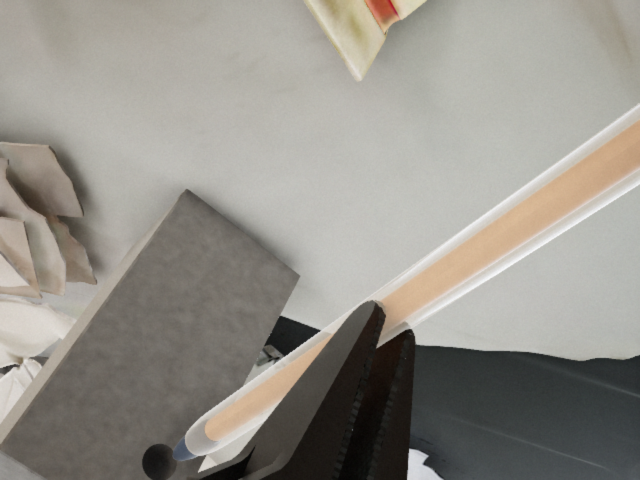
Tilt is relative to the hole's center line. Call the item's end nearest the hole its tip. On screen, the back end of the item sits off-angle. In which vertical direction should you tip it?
Down
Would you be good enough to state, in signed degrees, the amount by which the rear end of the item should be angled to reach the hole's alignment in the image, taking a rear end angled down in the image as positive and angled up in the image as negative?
+6°
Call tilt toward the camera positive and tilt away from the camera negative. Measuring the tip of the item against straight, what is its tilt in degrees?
+6°
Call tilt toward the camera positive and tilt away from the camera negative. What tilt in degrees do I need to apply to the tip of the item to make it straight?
-6°
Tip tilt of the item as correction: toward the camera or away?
As correction, the tip should be tilted 6° away from the camera.
